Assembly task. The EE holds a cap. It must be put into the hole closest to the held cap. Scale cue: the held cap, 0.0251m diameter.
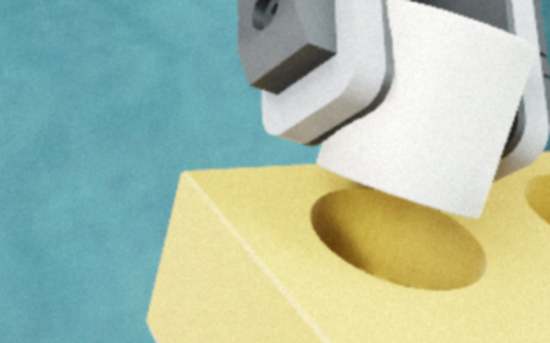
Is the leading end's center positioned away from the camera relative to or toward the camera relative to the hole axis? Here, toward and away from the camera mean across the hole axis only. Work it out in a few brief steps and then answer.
Leading end at (396, 190), hole at (398, 236)
Gap along the axis ≈ 9.5 mm
Pushed straight in, it lands at (378, 244)
Its miss has a component of 14.0 px toward the camera
Scale that way ≈ 3.11 px/mm
Offset = 14.0 / 3.11 = 4.5 mm
So: Toward

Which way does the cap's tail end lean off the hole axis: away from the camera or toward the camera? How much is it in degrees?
Away, 22 deg

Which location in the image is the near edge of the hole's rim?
(384, 280)

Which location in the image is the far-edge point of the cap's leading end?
(399, 185)

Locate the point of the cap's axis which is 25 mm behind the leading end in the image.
(451, 28)

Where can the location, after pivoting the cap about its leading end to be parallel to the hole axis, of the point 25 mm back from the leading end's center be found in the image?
(448, 35)
